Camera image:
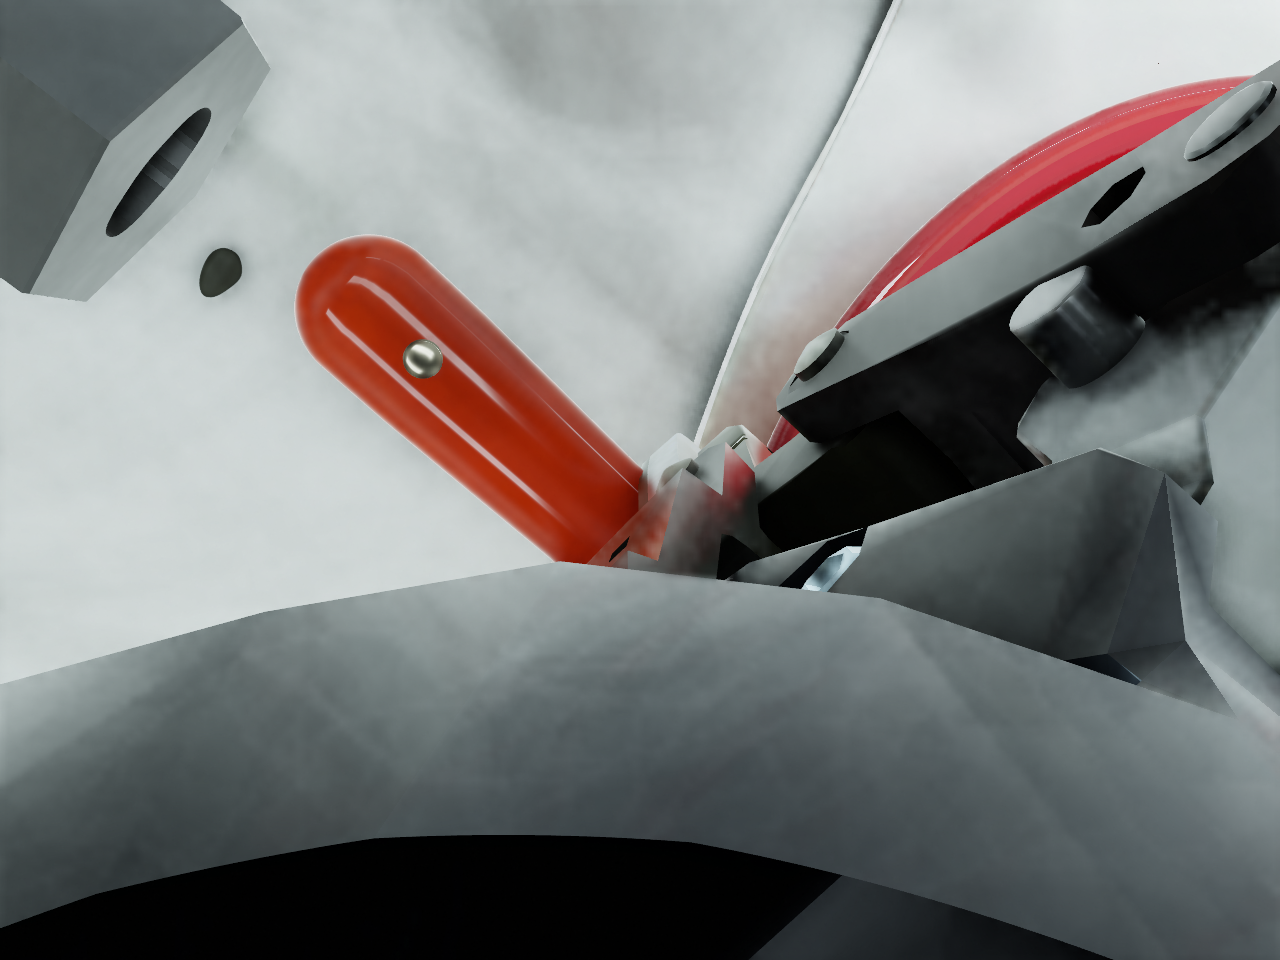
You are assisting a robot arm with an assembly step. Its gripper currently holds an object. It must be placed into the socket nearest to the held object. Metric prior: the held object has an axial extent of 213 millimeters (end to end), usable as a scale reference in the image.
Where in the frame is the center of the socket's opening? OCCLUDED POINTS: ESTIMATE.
(159, 172)
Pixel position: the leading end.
(313, 258)
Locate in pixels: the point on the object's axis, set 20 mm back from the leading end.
(443, 375)
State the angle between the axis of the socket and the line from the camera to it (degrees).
76
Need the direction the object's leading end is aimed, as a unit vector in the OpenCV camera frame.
[-0.70, -0.65, -0.28]
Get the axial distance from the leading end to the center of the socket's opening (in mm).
19
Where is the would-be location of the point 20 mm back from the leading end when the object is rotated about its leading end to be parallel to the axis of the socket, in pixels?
(452, 365)
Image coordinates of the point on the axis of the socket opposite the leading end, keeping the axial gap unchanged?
(298, 280)
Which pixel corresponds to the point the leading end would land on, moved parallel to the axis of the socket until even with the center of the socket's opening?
(172, 148)
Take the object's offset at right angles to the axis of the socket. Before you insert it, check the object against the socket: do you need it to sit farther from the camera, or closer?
Farther
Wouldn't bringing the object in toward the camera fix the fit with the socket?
No
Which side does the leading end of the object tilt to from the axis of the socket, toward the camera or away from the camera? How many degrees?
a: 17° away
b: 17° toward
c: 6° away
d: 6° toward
d
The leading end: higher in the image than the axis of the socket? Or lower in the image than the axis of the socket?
Higher
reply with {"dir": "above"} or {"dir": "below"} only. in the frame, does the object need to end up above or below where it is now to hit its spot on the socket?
{"dir": "below"}
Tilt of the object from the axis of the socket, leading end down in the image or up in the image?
Up
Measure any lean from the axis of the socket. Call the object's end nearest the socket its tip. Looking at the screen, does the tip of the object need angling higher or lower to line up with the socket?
Lower
